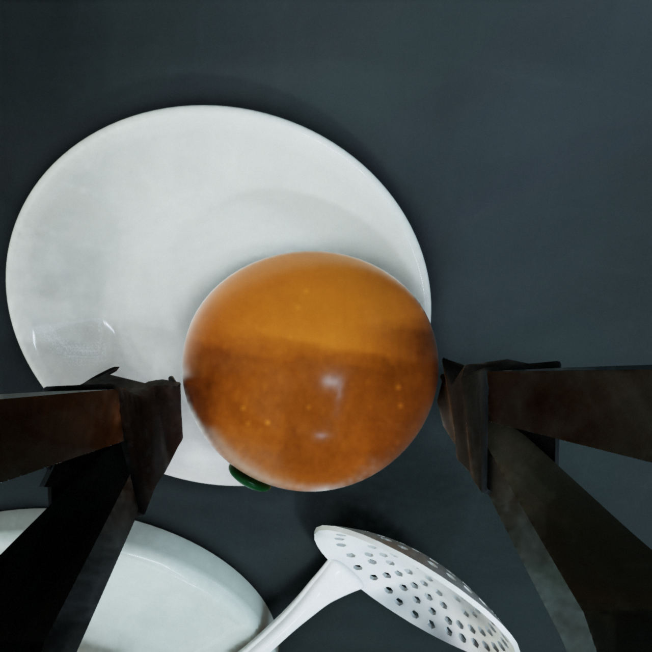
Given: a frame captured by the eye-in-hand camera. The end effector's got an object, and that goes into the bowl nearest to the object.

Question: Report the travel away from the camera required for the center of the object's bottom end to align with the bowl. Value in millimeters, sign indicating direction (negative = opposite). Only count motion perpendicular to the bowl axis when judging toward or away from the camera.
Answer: -2
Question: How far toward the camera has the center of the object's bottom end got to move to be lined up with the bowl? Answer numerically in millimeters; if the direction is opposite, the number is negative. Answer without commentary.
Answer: 2
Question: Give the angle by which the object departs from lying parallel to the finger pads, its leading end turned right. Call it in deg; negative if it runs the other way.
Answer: 0
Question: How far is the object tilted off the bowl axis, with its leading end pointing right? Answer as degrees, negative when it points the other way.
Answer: -1
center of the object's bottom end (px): [311, 367]
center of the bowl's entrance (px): [222, 326]
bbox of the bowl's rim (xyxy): [25, 131, 413, 468]
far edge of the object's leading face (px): [291, 462]
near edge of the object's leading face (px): [335, 251]
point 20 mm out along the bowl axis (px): [207, 372]
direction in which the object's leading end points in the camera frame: [-0.03, -0.48, 0.88]
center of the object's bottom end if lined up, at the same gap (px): [216, 344]
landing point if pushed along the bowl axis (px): [311, 348]
